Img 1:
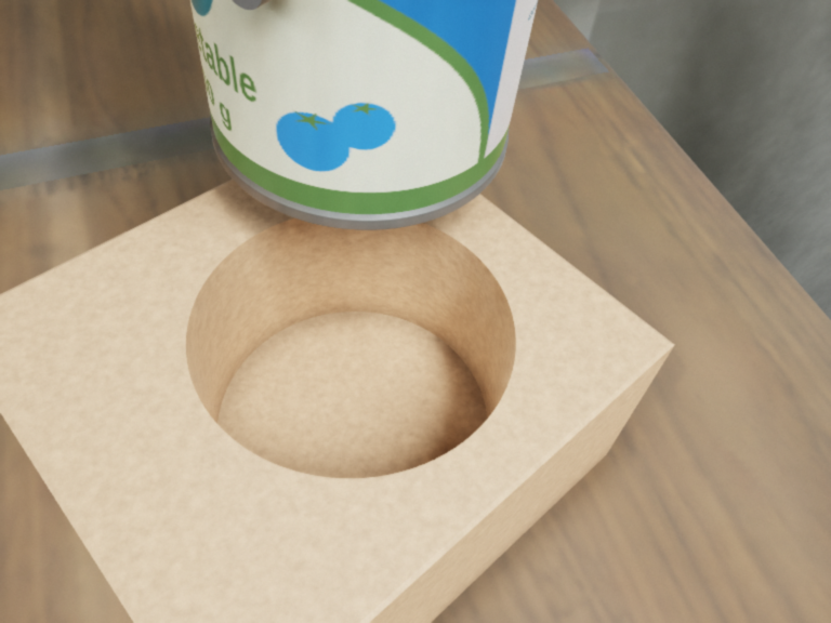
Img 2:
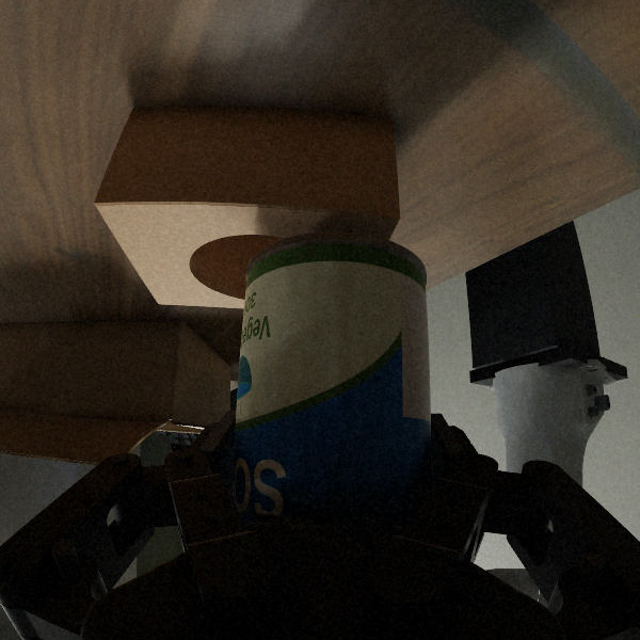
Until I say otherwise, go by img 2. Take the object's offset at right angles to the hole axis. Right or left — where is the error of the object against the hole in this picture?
Right

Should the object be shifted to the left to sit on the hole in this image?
Yes

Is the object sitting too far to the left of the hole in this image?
No

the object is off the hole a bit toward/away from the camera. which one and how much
toward, 33 mm

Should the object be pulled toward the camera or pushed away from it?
pushed
